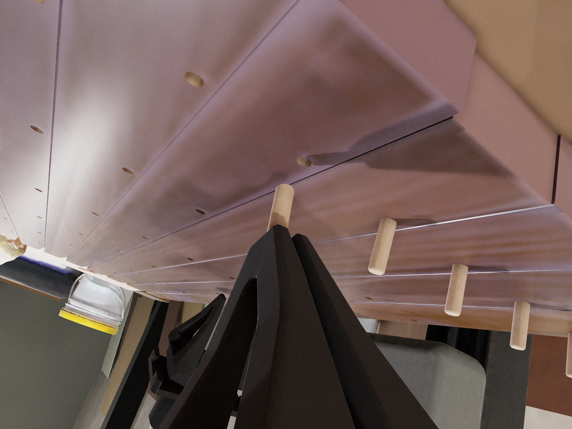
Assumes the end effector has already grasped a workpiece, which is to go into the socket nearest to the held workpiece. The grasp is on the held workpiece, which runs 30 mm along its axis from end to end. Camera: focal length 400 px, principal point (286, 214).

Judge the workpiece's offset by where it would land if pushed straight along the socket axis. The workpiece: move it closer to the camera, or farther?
Closer

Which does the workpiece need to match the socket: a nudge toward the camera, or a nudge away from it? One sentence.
It needs a nudge toward the camera.

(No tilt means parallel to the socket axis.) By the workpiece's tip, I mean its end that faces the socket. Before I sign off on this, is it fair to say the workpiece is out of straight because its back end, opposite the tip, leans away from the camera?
No

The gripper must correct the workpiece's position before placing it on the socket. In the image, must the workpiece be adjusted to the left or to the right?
To the right

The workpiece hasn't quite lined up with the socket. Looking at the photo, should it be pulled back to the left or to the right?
It should be pulled back to the right.

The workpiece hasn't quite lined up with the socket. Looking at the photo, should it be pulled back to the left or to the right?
It should be pulled back to the right.

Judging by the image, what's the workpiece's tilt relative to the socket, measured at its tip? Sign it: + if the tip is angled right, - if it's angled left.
-8°
